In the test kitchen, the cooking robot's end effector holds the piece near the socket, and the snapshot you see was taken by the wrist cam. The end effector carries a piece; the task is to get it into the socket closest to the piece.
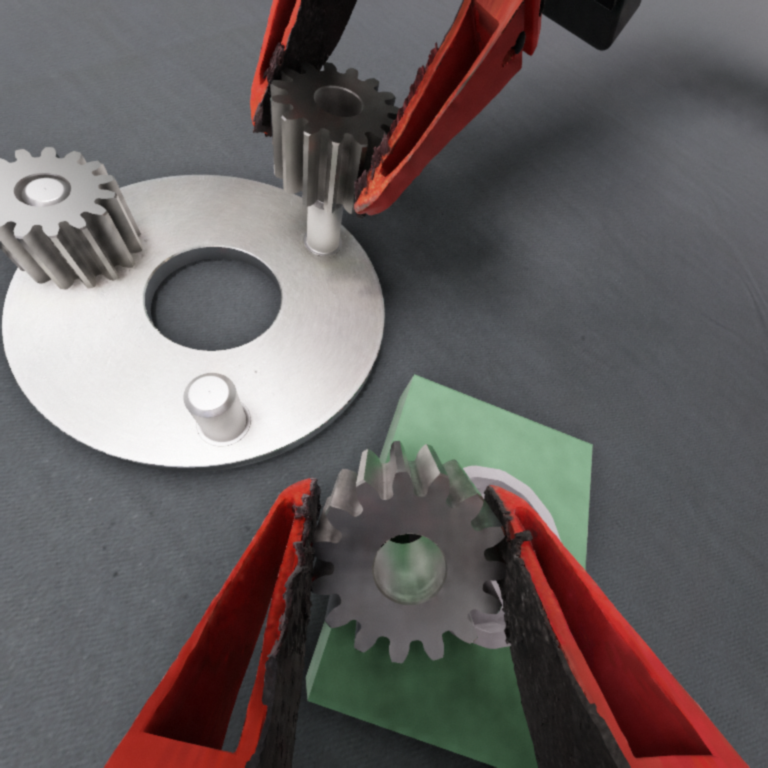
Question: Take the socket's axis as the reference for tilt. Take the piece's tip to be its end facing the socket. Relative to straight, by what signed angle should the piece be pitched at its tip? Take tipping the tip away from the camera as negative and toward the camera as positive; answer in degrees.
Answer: +16.9°

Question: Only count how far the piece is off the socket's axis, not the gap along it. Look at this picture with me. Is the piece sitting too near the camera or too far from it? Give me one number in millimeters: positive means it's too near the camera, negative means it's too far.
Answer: +28.3 mm

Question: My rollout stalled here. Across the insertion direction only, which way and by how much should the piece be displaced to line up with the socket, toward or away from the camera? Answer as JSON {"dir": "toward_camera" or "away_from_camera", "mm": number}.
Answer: {"dir": "away_from_camera", "mm": 28.3}

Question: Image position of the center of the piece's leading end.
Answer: [403, 516]

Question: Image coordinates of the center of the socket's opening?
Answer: [489, 548]

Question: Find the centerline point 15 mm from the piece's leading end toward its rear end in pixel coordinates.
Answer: [406, 544]

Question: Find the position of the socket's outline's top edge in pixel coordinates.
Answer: [470, 477]

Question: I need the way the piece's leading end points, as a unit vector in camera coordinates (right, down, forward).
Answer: [-0.01, -0.09, 1.00]

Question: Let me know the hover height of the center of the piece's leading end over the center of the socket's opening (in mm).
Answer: 11.9

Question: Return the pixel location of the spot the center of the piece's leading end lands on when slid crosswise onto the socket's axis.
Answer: [508, 547]

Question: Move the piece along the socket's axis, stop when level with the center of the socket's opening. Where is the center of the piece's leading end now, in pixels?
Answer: [393, 520]
